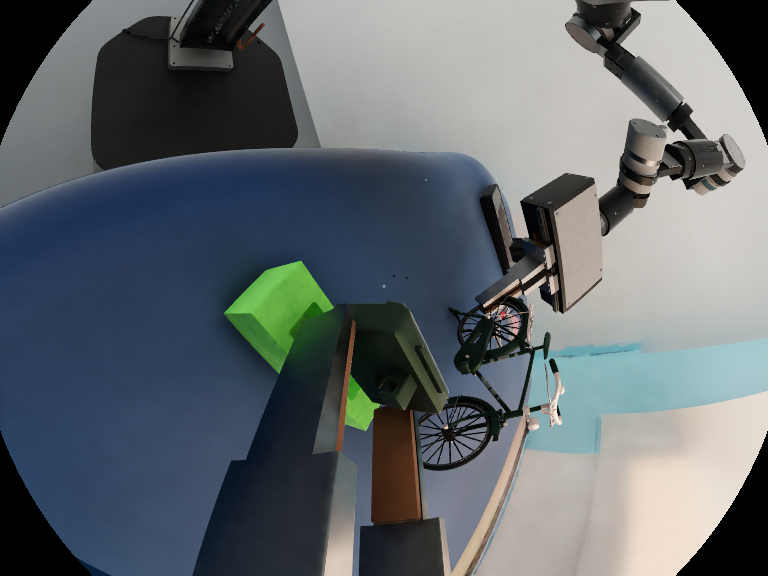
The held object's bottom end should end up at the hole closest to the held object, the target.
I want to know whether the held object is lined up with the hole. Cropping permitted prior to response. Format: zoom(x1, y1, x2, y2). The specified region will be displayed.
zoom(220, 210, 470, 460)
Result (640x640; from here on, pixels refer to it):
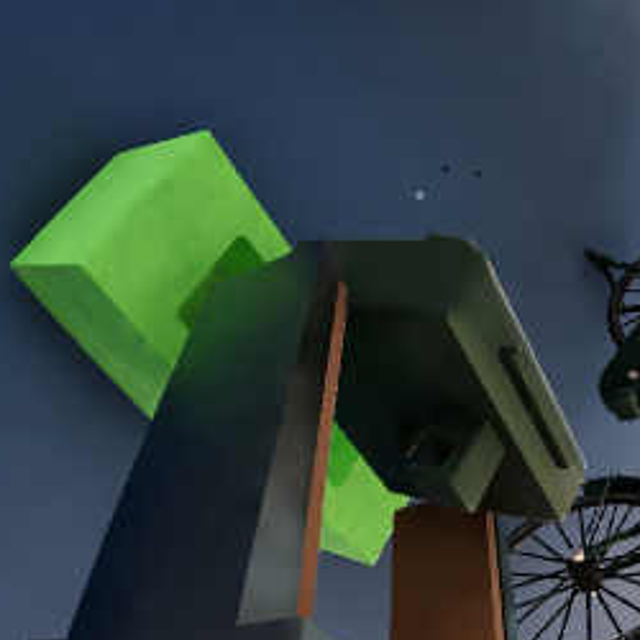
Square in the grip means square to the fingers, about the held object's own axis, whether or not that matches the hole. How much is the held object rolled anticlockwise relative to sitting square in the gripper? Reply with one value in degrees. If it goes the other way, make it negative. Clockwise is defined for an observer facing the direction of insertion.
-2
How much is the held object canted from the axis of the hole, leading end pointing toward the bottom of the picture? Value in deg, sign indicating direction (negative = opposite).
0
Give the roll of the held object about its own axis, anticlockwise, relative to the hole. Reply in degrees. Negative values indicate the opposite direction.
-3
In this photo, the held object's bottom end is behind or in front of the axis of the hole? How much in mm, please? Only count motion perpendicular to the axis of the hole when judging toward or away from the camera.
3.0 mm in front
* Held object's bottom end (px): (347, 376)
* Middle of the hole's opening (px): (291, 372)
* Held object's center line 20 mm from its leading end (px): (460, 388)
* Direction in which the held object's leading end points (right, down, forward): [-0.79, 0.08, 0.61]
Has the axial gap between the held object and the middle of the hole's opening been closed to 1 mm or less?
No
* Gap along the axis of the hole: 15.5 mm
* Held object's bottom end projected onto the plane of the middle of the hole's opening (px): (278, 367)
